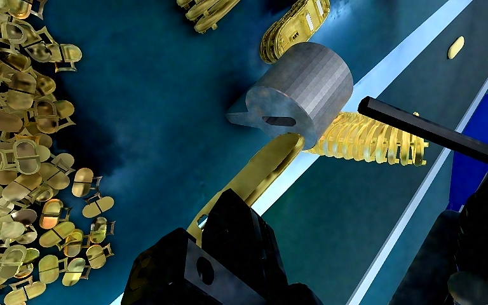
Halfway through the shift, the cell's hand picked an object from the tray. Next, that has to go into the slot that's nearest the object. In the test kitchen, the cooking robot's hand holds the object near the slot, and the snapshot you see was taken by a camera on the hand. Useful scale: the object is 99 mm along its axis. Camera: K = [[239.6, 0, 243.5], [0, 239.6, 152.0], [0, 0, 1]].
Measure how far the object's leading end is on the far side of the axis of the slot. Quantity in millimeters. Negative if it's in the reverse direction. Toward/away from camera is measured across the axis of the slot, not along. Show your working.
Leading end at (296, 134), slot at (278, 121)
Gap along the axis ≈ 2.8 mm
Pushed straight in, it lands at (298, 131)
Its miss has a component of 4.4 px nearer to the camera
Scale that way ≈ 0.72 px/mm
Offset = 4.4 / 0.72 = 6.1 mm
Answer: -6.1
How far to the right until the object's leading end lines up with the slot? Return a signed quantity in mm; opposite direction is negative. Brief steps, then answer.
Leading end at (296, 134), slot at (278, 121)
Gap along the axis ≈ 2.8 mm
Pushed straight in, it lands at (298, 131)
Its miss has a component of 22.0 px to the right
Scale that way ≈ 1.42 px/mm
Offset = 22.0 / 1.42 = 15.5 mm
Answer: -15.5
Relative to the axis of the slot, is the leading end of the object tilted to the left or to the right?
Right
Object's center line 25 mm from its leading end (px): (272, 159)
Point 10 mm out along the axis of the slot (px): (270, 130)
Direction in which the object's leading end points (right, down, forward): [0.68, -0.68, 0.27]
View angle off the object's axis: 63 degrees
